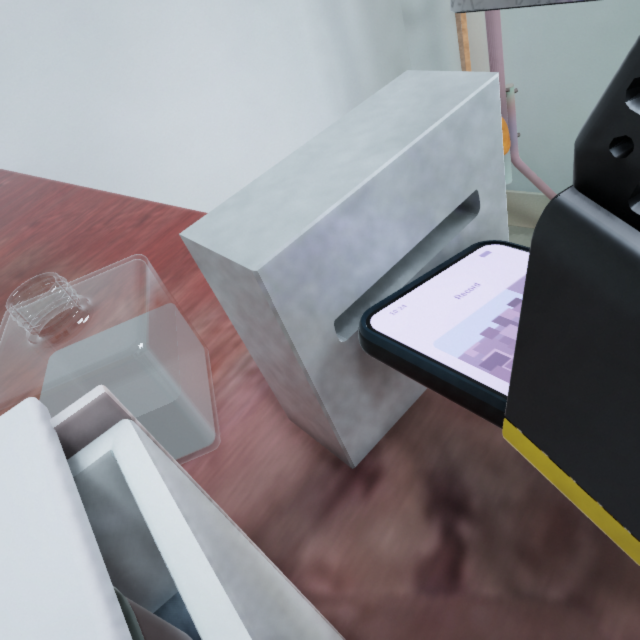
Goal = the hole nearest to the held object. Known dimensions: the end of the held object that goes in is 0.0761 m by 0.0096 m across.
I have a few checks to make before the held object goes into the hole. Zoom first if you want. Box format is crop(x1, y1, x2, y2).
crop(230, 170, 560, 500)
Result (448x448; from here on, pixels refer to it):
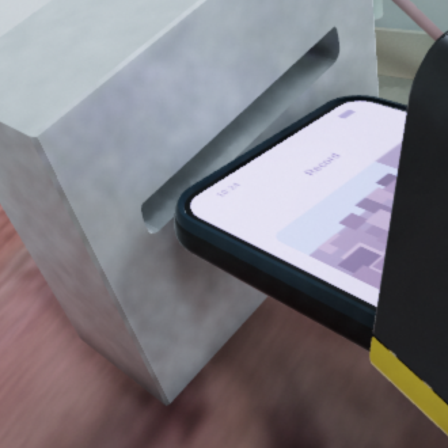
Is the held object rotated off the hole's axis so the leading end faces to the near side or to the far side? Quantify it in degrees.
0 degrees
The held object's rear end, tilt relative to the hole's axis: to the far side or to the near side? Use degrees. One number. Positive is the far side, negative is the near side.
0
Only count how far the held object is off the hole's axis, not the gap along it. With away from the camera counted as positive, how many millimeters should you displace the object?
-6.9 mm
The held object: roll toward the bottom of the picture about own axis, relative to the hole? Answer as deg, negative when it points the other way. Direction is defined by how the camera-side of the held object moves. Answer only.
-14
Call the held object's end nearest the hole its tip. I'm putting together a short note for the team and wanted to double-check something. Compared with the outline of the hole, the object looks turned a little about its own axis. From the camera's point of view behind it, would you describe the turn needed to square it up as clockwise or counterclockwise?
Counterclockwise
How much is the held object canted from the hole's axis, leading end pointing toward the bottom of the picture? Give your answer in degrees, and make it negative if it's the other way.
0
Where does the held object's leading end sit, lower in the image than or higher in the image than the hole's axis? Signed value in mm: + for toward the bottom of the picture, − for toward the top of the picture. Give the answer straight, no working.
6.1
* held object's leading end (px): [260, 154]
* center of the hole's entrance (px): [249, 124]
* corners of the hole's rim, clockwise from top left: [138, 207], [337, 23], [340, 57], [150, 238]
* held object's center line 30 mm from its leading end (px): [365, 195]
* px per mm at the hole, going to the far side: 2.3
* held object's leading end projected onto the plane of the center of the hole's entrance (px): [255, 152]
